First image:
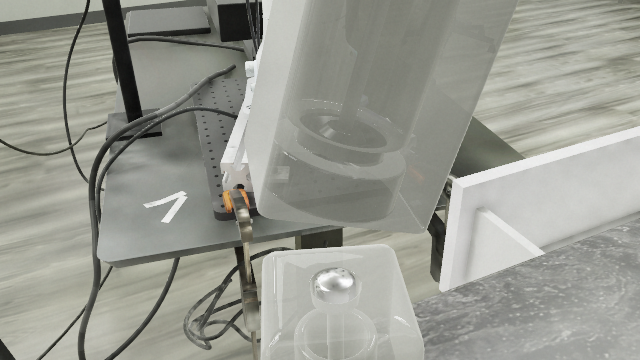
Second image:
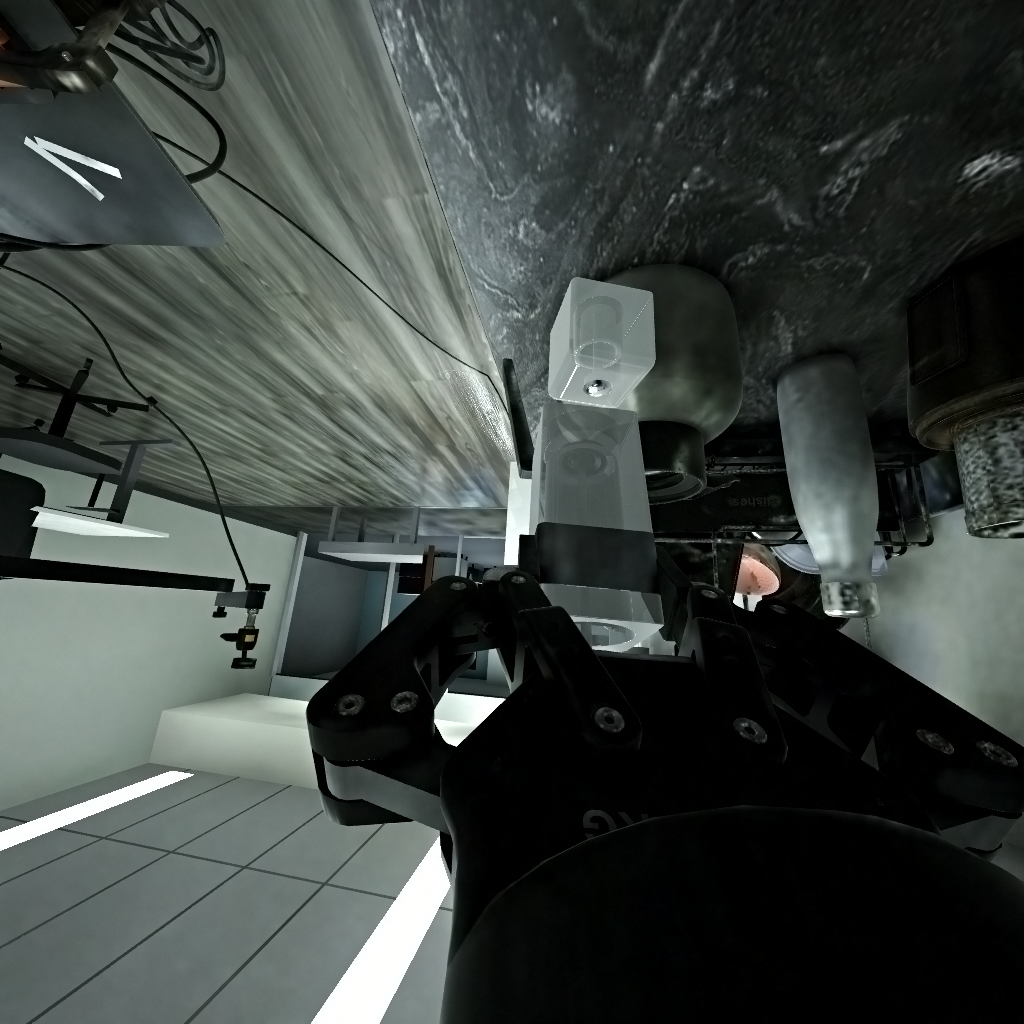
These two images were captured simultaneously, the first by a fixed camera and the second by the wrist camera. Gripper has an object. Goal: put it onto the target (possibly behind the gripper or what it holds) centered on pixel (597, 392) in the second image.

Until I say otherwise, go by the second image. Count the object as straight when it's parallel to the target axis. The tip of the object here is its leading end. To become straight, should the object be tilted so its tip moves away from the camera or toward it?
It should be tilted so its tip moves toward the camera.
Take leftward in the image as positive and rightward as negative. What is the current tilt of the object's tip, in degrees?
2°
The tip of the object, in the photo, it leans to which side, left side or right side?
left
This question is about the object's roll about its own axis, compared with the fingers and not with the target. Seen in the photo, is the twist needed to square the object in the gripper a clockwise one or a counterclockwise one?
It's a counterclockwise twist.
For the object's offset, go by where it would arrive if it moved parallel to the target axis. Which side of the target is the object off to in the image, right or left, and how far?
Left, 9.0 mm
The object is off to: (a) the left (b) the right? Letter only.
a
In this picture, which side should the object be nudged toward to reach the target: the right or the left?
It should be nudged toward the right.
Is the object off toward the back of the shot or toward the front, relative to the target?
Toward the front
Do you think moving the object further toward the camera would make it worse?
Yes
